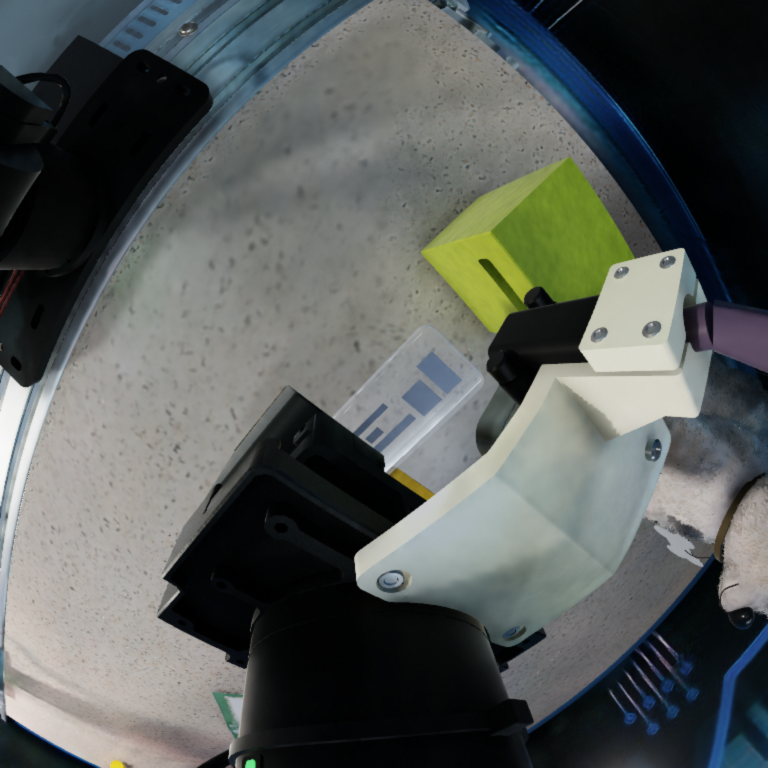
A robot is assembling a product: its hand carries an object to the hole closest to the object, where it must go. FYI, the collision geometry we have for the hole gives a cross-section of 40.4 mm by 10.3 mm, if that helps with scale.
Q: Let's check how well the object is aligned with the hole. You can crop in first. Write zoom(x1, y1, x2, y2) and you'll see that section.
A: zoom(340, 230, 680, 570)
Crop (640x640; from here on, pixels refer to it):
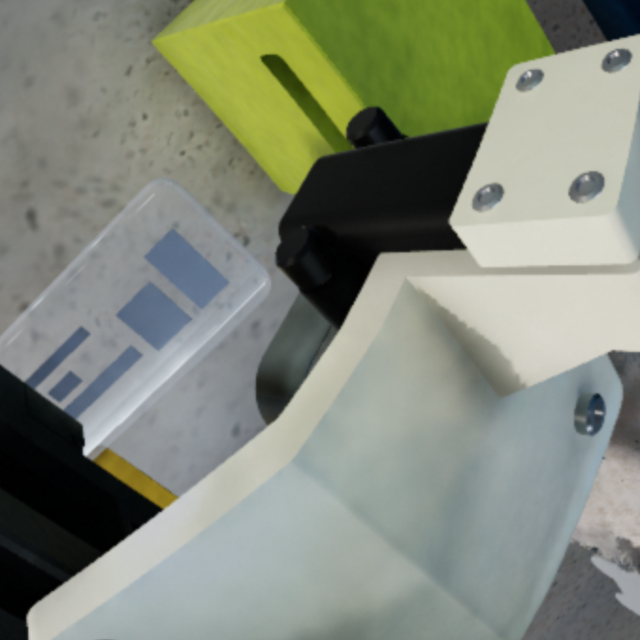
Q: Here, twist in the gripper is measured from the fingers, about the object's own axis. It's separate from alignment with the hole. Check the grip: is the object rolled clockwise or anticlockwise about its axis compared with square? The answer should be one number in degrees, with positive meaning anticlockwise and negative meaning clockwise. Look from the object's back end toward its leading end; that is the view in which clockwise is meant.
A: 0
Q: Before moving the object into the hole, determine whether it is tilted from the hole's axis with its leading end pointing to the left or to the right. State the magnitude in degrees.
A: 0°
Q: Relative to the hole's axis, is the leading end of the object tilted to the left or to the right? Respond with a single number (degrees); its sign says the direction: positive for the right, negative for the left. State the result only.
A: 0
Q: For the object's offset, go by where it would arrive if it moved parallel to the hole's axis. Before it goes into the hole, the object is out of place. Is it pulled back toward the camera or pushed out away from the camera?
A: Pushed out
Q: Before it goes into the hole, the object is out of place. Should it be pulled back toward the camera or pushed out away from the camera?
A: Pulled back
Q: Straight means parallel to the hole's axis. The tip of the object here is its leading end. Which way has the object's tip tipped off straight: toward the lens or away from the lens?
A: Toward the lens, by 10°.
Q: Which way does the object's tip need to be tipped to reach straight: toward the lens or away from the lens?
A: Away from the lens, by 10°.
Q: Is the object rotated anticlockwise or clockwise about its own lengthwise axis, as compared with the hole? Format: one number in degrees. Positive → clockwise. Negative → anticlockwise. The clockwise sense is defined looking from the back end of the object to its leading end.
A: 1
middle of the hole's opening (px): (325, 126)
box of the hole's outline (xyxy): [257, 53, 388, 196]
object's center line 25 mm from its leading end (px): (143, 307)
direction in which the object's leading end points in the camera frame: [0.68, -0.70, -0.23]
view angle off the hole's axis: 70°
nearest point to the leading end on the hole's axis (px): (229, 226)
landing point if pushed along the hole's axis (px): (317, 130)
